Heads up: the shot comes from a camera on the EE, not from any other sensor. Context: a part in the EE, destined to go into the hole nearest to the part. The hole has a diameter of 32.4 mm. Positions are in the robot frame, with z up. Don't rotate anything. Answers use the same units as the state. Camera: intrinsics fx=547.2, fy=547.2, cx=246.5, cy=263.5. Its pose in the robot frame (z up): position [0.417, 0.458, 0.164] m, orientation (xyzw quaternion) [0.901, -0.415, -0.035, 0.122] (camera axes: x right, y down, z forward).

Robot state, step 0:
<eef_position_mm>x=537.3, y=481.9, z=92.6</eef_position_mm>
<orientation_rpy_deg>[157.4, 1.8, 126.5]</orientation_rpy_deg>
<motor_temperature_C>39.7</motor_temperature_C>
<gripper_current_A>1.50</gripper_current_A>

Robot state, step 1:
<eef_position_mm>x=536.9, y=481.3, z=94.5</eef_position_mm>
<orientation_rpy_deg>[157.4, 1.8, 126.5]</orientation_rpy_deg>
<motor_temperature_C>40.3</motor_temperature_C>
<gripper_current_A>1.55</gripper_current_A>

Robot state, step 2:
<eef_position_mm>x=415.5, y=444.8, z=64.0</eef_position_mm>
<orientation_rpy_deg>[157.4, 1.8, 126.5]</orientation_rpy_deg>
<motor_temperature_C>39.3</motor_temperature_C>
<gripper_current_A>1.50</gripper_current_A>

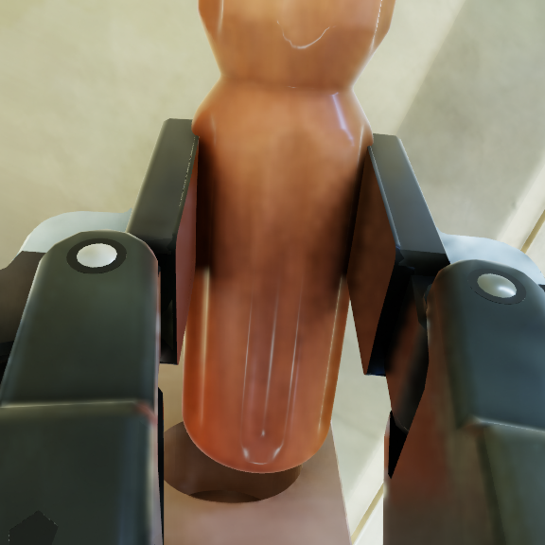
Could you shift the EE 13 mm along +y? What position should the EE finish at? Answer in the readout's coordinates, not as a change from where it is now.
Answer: x=415.5, y=457.8, z=64.0
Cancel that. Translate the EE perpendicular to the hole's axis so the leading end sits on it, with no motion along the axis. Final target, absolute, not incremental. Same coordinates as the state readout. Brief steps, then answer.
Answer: Now at x=415.5, y=444.8, z=64.0
Move by x=-3.1, y=4.1, z=-2.2
x: 415.5 - 3.1 = 412.4
y: 444.8 + 4.1 = 448.9
z: 64.0 - 2.2 = 61.8
So: x=412.4, y=448.9, z=61.8
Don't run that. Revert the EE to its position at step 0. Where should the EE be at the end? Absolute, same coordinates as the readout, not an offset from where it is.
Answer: x=537.3, y=481.9, z=92.6
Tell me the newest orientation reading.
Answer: [157.4, 1.8, 126.5]
